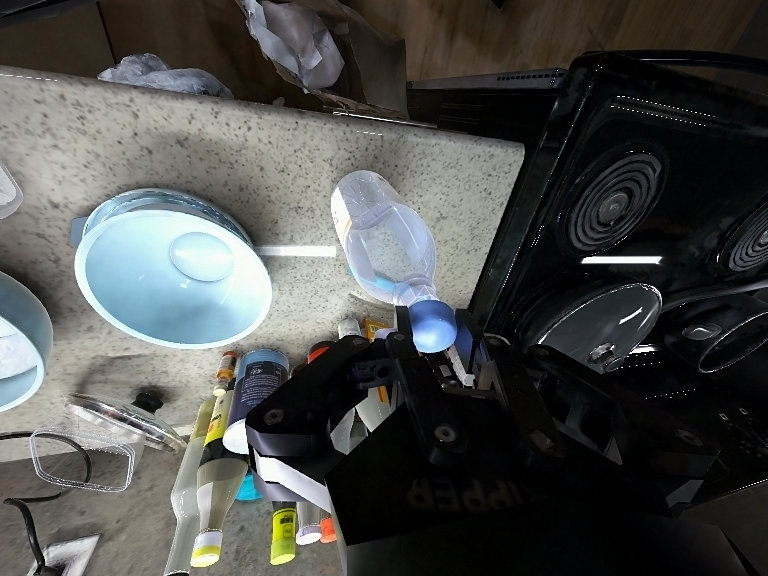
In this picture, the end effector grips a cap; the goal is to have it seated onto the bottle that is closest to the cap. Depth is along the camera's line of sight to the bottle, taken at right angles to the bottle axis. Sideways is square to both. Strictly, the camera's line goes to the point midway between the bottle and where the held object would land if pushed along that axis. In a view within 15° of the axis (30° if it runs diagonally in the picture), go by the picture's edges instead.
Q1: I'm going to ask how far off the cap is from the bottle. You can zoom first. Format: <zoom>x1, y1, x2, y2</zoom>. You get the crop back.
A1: <zoom>390, 260, 490, 360</zoom>
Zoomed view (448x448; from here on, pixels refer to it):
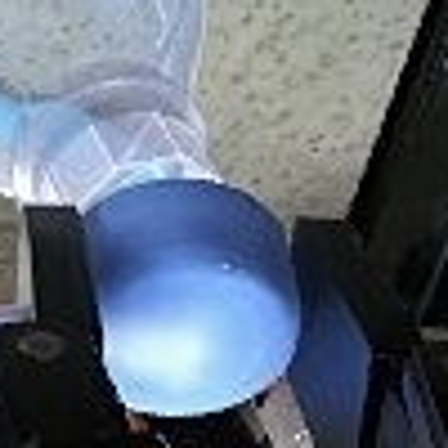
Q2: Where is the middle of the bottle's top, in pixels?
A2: (144, 225)
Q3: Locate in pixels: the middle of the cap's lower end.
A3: (172, 264)
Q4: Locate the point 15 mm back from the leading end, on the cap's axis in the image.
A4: (185, 343)
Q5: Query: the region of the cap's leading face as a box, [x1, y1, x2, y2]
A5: [59, 176, 288, 343]
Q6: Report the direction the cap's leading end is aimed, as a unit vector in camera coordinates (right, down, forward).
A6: [0.02, -0.60, 0.80]
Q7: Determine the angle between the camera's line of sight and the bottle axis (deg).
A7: 45°
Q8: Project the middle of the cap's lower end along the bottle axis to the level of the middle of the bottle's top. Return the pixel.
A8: (142, 209)
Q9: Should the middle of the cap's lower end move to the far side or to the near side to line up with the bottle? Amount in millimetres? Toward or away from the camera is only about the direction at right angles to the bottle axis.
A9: Far side, 3 mm
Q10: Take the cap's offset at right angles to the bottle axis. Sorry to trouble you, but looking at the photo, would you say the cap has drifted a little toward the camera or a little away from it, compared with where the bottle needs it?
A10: toward
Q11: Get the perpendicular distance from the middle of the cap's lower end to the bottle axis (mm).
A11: 3 mm
